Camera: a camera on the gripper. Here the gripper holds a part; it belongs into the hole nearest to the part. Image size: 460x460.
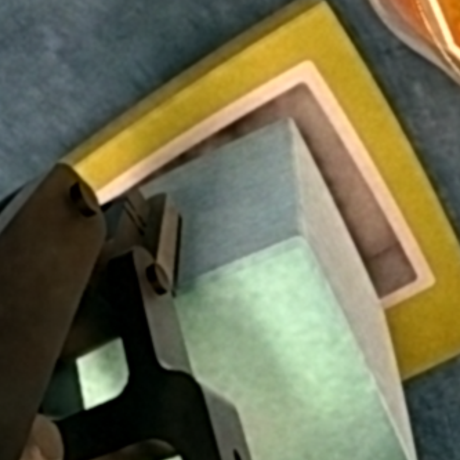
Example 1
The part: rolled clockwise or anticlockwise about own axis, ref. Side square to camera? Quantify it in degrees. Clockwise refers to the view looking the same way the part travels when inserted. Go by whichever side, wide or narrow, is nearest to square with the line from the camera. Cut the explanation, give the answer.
32° anticlockwise
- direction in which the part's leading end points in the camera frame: [0.13, -0.58, 0.81]
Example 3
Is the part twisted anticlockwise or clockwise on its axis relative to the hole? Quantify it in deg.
5° clockwise
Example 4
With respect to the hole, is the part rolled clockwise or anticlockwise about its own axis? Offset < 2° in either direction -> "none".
clockwise
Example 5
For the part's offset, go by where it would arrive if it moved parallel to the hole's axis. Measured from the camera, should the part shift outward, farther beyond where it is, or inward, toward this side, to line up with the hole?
Inward
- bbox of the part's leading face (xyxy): [71, 111, 383, 384]
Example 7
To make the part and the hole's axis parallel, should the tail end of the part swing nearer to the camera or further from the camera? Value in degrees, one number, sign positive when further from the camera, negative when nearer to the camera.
0
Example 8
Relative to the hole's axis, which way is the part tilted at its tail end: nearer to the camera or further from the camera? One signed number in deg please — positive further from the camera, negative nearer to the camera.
0
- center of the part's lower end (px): (232, 266)
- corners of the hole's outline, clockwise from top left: (88, 214), (302, 77), (419, 279), (224, 375)
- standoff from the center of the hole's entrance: 2 mm
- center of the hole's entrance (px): (259, 245)
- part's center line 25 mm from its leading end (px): (228, 314)
